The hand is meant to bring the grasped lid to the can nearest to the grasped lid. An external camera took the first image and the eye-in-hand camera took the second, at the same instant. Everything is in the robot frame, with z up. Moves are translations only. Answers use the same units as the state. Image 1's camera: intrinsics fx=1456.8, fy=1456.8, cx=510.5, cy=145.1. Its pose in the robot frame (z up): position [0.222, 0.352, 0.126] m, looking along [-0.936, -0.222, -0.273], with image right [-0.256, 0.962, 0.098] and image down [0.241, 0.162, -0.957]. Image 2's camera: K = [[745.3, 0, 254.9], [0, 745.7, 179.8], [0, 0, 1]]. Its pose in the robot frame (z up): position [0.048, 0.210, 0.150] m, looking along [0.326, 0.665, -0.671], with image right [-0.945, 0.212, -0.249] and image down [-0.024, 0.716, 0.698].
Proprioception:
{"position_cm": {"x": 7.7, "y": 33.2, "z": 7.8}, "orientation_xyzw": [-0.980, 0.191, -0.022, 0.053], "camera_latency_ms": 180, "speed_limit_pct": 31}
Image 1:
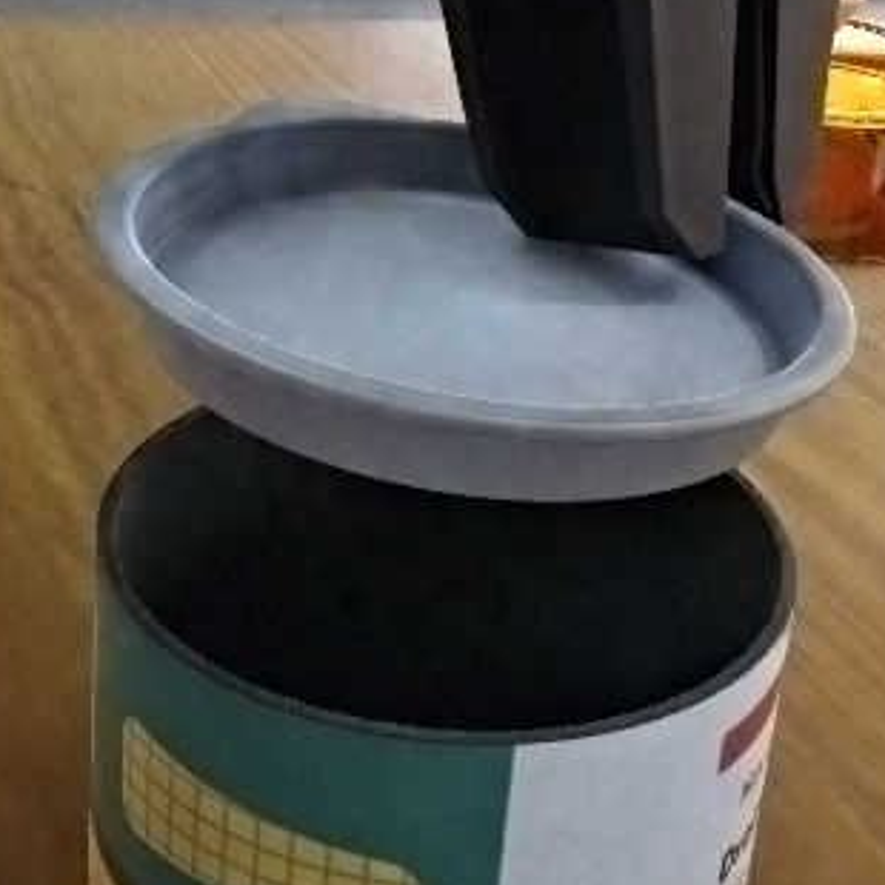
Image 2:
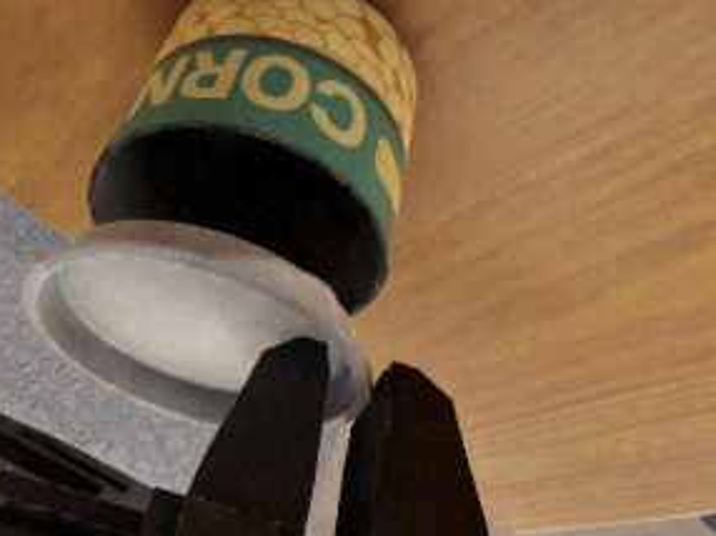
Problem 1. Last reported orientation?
[-0.980, 0.191, -0.022, 0.053]
